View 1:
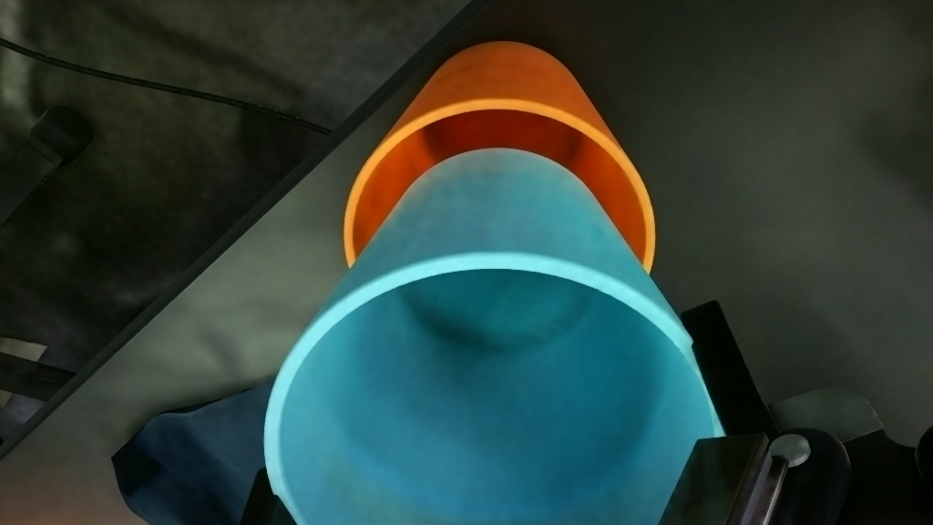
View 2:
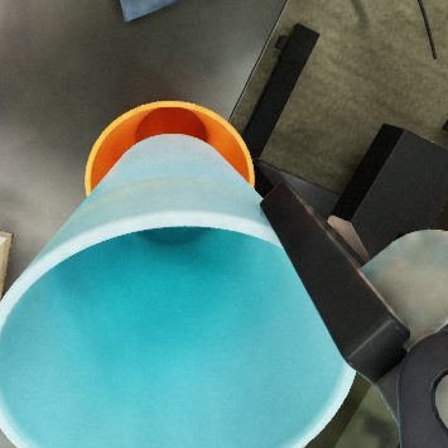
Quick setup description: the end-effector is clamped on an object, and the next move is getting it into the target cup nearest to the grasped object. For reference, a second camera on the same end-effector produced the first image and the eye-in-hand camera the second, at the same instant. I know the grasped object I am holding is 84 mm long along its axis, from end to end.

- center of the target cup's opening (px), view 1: (498, 246)
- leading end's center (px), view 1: (498, 251)
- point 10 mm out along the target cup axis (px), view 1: (497, 266)
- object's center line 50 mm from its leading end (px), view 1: (496, 358)
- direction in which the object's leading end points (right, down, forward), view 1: [0.04, -0.44, 0.90]
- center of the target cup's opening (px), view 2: (171, 185)
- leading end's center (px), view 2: (171, 190)
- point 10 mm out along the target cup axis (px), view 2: (170, 194)
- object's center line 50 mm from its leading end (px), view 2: (174, 267)
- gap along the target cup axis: 4.4 mm
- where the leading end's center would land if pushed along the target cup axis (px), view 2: (171, 187)
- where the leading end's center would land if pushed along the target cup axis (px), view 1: (498, 243)

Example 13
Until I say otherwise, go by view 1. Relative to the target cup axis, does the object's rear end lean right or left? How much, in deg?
right, 1°

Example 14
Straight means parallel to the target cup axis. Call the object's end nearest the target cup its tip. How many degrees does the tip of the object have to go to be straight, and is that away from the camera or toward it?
5°, toward the camera

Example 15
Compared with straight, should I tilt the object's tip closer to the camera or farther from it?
Closer to the camera.

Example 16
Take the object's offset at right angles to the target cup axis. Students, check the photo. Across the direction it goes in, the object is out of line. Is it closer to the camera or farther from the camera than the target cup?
Closer

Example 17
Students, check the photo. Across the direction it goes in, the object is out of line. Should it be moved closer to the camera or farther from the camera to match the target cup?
Farther

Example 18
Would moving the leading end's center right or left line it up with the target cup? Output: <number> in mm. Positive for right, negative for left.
0.1

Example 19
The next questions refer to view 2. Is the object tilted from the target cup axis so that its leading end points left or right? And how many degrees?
left, 1°

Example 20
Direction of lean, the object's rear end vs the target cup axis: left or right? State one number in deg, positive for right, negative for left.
1
